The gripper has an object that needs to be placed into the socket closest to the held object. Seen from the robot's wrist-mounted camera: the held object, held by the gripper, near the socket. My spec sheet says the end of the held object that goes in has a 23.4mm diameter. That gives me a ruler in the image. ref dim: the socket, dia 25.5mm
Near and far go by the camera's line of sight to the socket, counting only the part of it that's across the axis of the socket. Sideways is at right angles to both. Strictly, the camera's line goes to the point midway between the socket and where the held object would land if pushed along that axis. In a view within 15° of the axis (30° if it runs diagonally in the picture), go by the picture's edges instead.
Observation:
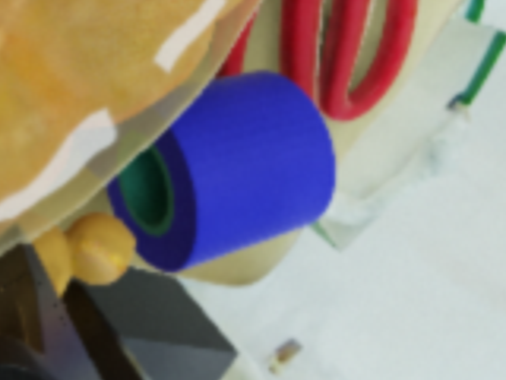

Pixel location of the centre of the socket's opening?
(143,183)
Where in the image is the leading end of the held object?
(134,240)
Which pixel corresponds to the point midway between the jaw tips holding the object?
(39,263)
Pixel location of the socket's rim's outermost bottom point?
(156,226)
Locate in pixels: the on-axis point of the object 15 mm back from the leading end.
(81,250)
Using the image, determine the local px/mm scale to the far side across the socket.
1.6
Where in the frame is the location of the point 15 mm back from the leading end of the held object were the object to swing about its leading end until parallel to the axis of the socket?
(86,255)
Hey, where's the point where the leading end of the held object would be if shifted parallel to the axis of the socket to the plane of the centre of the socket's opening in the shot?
(165,230)
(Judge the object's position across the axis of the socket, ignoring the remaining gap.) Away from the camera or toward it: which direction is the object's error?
Toward the camera.
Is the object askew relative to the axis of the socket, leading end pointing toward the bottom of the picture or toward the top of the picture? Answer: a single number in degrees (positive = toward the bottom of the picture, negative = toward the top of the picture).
5
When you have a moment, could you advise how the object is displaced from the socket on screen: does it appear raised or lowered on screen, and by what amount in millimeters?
Lowered, 14 mm
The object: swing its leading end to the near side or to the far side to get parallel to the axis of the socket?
far side
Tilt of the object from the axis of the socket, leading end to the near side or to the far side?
near side
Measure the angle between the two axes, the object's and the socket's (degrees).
16 degrees
